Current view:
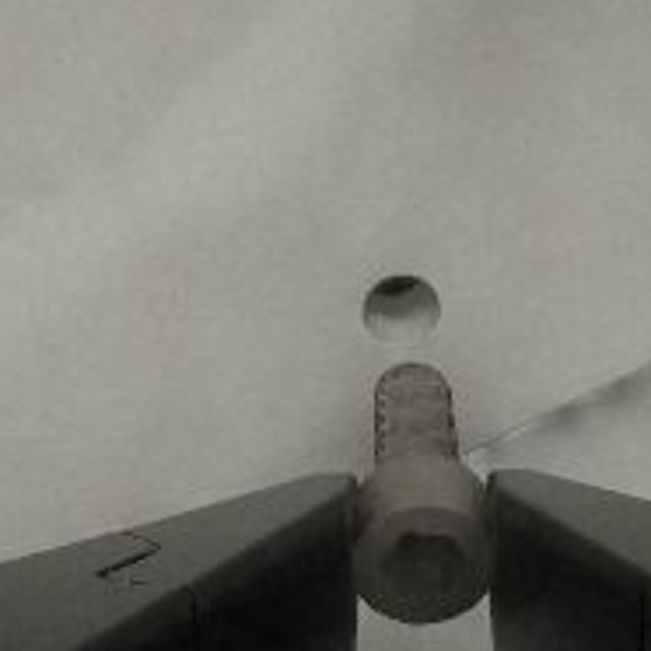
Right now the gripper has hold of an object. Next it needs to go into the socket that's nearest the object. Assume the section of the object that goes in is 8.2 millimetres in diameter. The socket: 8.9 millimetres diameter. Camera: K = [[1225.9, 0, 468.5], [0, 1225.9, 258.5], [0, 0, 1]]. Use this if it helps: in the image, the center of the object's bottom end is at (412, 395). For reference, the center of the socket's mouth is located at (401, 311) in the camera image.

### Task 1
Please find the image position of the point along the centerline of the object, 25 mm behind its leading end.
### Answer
(422, 542)
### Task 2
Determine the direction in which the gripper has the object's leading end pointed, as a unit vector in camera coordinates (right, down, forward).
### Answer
[-0.08, -0.41, 0.91]
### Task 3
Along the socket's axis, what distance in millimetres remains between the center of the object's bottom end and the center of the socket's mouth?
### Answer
16.6 mm
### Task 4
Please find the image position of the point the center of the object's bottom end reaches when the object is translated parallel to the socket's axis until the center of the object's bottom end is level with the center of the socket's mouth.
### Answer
(397, 325)
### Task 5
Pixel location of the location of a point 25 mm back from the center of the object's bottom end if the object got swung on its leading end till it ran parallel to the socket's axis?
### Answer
(444, 538)
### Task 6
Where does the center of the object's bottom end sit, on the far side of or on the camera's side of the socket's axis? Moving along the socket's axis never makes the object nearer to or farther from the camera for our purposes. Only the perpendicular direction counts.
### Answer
far side
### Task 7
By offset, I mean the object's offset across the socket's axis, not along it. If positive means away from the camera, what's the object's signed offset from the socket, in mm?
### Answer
+1.6 mm
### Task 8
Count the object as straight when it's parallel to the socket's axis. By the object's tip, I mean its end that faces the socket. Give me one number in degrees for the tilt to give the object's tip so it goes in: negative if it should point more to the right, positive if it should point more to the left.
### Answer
+4°
